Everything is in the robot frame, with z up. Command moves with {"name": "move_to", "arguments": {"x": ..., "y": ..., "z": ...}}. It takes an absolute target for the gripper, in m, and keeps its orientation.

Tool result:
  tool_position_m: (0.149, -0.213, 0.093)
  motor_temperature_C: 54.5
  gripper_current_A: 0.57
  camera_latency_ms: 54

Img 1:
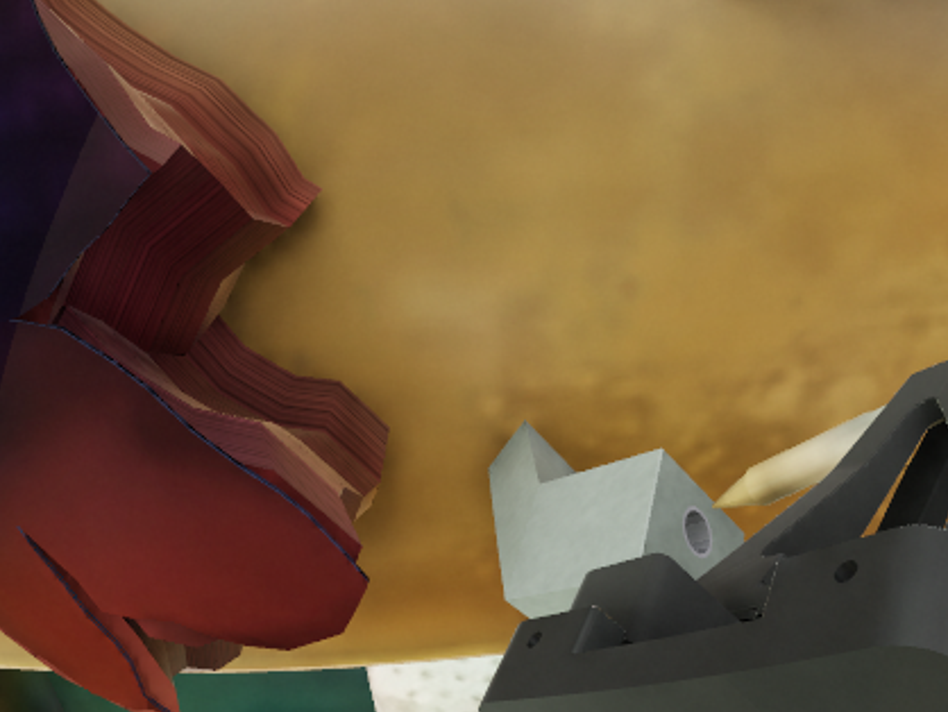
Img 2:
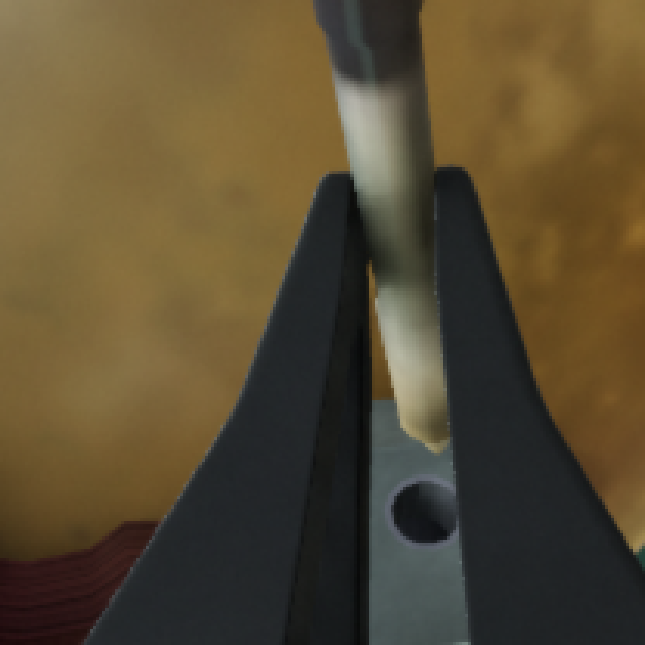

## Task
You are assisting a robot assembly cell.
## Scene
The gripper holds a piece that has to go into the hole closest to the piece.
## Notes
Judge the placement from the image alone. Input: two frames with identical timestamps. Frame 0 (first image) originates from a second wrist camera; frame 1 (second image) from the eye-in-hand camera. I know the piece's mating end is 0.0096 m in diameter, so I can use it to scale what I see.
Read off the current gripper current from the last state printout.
0.57 A

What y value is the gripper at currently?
-0.213 m

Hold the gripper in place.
{"name": "move_to", "arguments": {"x": 0.149, "y": -0.213, "z": 0.093}}
